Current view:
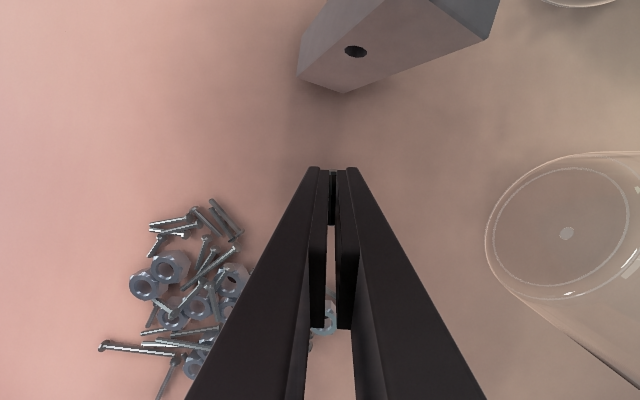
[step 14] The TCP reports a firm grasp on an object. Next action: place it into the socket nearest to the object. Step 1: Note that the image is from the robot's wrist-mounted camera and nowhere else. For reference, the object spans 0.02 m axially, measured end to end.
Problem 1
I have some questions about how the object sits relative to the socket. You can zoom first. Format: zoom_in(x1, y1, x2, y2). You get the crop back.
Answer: zoom_in(220, 0, 490, 270)
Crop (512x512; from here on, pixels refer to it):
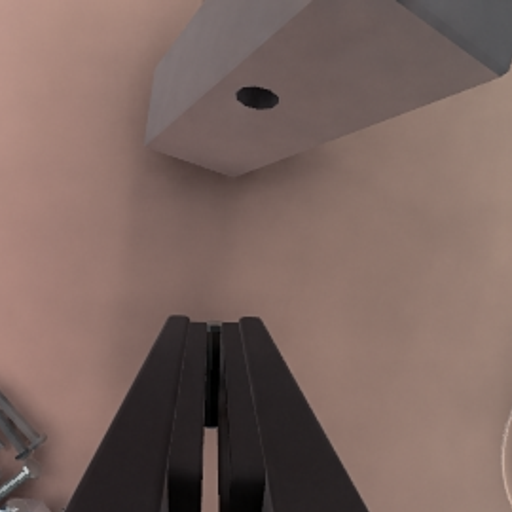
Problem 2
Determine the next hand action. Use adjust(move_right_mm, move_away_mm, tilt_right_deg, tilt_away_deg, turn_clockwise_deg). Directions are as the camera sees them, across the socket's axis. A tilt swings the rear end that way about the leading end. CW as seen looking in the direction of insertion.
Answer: adjust(0.0, -4.1, -10, 10, 0)
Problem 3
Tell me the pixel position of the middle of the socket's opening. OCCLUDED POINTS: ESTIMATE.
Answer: (257, 98)
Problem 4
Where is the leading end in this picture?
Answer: (214, 319)
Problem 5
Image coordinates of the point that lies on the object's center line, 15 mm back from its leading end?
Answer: (211, 400)
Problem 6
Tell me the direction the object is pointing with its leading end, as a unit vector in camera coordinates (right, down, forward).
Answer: [0.03, -1.00, -0.04]
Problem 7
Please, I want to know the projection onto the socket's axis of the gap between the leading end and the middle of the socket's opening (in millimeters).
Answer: 35.0
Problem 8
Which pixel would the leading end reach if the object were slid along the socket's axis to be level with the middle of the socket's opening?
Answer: (254, 110)
